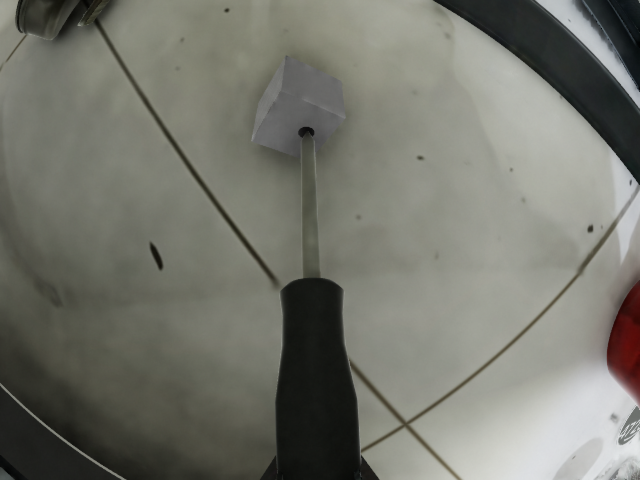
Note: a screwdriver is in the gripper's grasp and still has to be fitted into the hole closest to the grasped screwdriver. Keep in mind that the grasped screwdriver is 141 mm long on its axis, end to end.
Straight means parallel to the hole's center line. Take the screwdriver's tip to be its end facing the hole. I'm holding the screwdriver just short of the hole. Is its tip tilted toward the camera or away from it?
Away from the camera.
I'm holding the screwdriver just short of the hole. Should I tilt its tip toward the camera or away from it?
Toward the camera.
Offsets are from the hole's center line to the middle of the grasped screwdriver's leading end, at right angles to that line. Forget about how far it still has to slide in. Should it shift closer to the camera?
No
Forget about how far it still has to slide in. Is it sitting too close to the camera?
Yes
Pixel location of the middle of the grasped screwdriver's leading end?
(307, 132)
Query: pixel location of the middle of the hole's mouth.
(306, 132)
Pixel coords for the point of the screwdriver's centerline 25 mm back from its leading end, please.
(308, 181)
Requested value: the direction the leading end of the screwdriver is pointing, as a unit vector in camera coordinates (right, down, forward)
[-0.04, -0.86, 0.51]
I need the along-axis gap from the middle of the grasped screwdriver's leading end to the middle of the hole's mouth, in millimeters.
2
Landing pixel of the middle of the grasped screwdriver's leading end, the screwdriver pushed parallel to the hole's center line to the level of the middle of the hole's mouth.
(307, 129)
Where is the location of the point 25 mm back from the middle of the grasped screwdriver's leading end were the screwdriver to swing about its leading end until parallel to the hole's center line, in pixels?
(307, 183)
